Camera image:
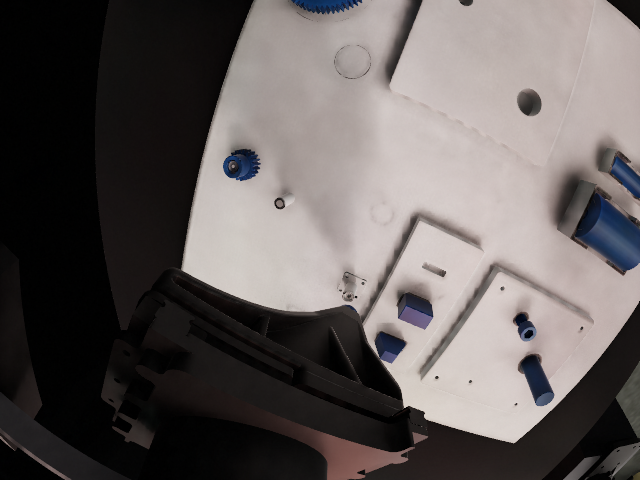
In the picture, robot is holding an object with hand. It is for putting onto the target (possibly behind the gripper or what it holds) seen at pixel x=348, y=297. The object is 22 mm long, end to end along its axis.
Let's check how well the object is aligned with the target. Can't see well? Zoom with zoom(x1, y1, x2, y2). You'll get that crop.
zoom(320, 260, 420, 360)
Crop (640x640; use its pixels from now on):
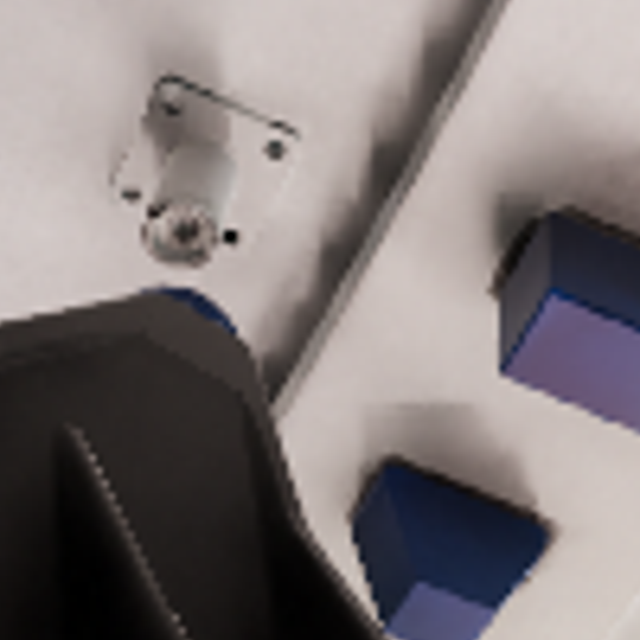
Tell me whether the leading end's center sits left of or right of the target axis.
right
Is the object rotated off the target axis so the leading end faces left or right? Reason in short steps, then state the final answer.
Leading end at (176,350)
10 mm back along its center line: (141,392)
If it were straight, that would be at (158,406)
The difference has a component of 20.3 px left
At about 10.75 px/mm, that's 20.3 / 10.75 = 1.9 mm
Its tail end leans asin(1.9 / 10) = 11° that way, so its leading end points right
Final answer: right
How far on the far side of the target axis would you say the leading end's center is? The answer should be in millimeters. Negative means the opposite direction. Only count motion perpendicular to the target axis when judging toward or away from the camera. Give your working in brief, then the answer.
Leading end at (176,350), target at (180,237)
Gap along the axis ≈ 17.8 mm
Pushed straight on, it lands at (204,261)
Its miss has a component of 15.6 px away from the camera
Scale that way ≈ 8.19 px/mm
Offset = 15.6 / 8.19 = 1.9 mm
Final answer: 1.9
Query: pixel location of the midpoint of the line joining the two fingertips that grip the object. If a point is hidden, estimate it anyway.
(139,371)
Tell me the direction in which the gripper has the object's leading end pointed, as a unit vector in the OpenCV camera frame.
[0.40, -0.17, 0.90]
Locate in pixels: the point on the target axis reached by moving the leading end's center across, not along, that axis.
(150,325)
